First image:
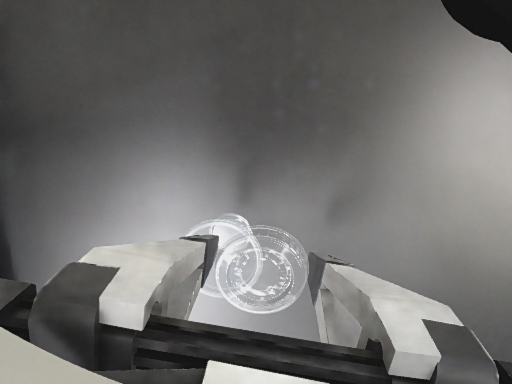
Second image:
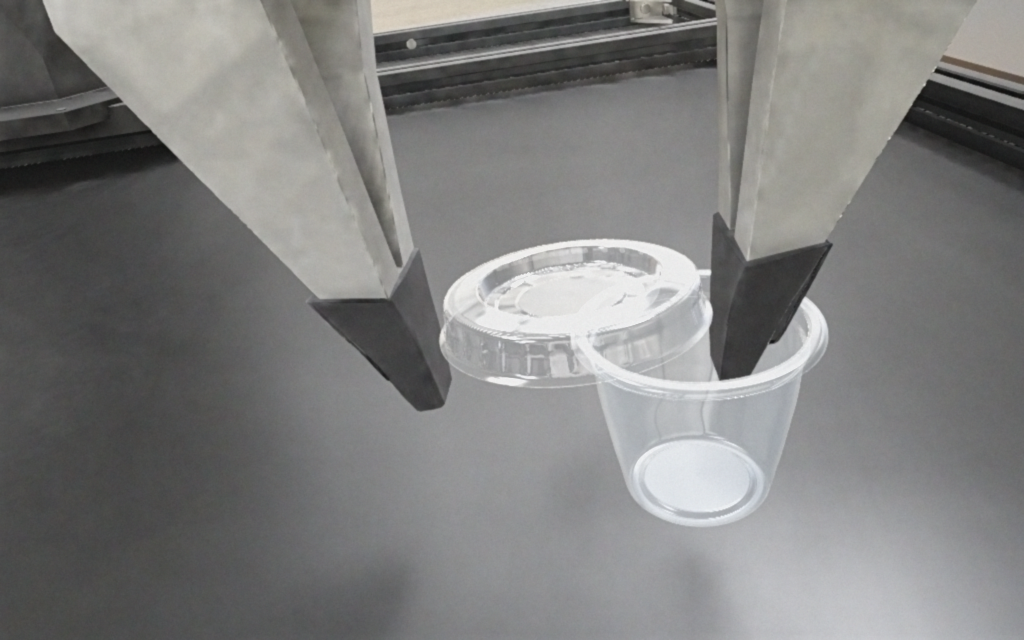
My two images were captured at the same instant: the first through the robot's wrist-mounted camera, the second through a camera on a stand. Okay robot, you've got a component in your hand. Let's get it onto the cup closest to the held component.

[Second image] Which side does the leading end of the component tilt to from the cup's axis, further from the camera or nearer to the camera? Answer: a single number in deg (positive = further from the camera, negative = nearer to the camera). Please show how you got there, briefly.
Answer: If it were straight, the component would be seen about 61° from end-on
It's seen about 66° from end-on
Its back end leans 66 - 61 = 5° further from the camera, so its leading end points nearer to the camera
=> -5
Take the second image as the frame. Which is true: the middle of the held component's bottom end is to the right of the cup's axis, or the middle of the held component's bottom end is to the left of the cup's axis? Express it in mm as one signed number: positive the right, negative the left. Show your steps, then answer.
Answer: Leading end at (573, 320), cup at (694, 321)
Gap along the axis ≈ 2.8 mm
Pushed straight on, it lands at (574, 334)
Its miss has a component of 120.3 px to the left
Scale that way ≈ 5.78 px/mm
Offset = 120.3 / 5.78 = 20.8 mm
=> -20.8
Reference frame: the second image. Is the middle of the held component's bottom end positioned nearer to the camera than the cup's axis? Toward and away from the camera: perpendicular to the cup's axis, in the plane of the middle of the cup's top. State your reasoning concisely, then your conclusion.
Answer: The second image: leading end at (573, 320), cup at (694, 321)
The first image: leading end at (260, 268), cup at (219, 260)
Let g be the gap along the axis, d the offset away from the second image's camera, and s the offset to the right in the second image
s ≈ -20.8 mm
In the second image it looks 0.4 mm out along the axis: 0.87 g + 0.49 d + 0.04 s = 0.4
In the first image it looks -3.2 mm out along the axis: 0.48 g + 0.87 d + 0.12 s = -3.2
Solving: g = 2.7 mm, d = -2.3 mm
=> yes
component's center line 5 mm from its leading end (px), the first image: (260, 274)
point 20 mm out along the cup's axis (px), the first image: (211, 281)
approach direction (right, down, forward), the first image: [0.07, -0.27, 0.96]
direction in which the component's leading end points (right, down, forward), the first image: [0.06, -0.34, 0.94]
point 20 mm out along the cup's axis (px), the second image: (693, 214)
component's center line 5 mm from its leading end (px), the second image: (570, 293)
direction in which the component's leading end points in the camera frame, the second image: [0.14, 0.91, 0.40]
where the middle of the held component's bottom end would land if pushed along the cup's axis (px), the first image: (261, 265)
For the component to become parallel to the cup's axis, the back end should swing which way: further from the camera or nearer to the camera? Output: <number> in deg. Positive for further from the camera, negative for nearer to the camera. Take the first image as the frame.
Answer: -4
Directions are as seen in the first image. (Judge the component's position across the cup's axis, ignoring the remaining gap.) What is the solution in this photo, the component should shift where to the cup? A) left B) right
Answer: A
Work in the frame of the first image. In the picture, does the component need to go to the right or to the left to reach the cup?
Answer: It needs to go to the left.
